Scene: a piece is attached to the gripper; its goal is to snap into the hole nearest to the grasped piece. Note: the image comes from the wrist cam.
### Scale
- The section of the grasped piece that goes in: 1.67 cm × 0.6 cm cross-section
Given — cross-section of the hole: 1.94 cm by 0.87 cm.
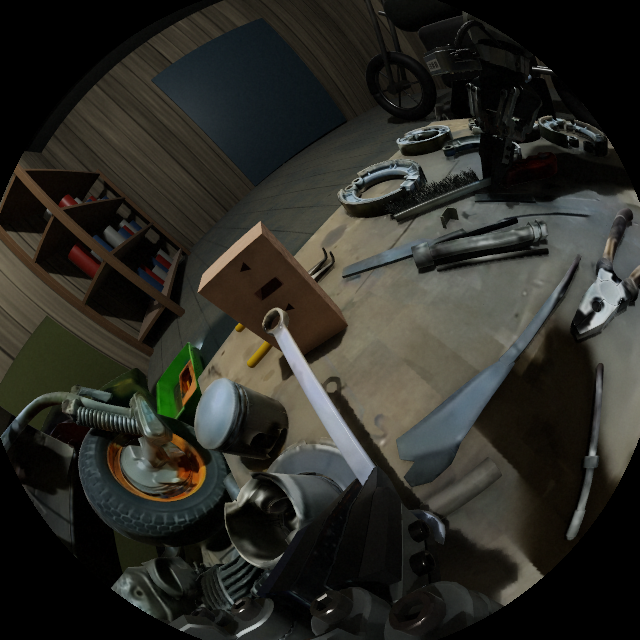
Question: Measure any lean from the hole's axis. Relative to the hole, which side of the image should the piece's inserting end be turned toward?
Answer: Right
